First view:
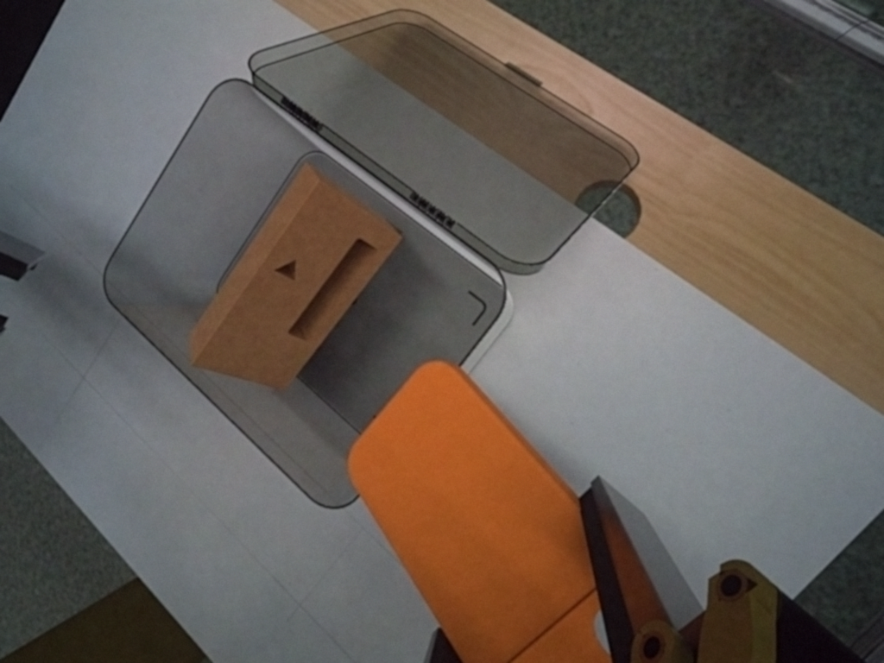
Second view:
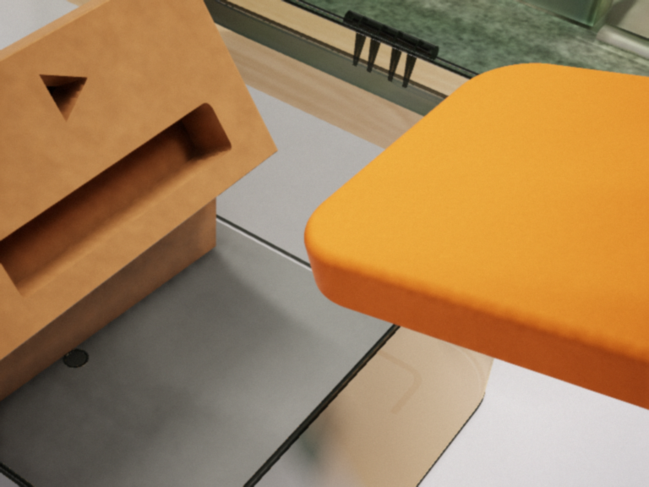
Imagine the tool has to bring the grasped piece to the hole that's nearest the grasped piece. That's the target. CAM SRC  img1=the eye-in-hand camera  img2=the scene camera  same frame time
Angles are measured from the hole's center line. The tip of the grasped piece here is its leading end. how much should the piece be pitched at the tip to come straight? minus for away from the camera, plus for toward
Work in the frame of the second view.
-7°
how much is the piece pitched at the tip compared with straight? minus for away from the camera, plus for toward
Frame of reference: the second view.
+7°
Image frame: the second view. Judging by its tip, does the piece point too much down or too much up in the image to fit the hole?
up
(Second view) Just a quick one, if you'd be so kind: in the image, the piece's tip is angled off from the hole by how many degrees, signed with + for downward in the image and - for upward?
-15°
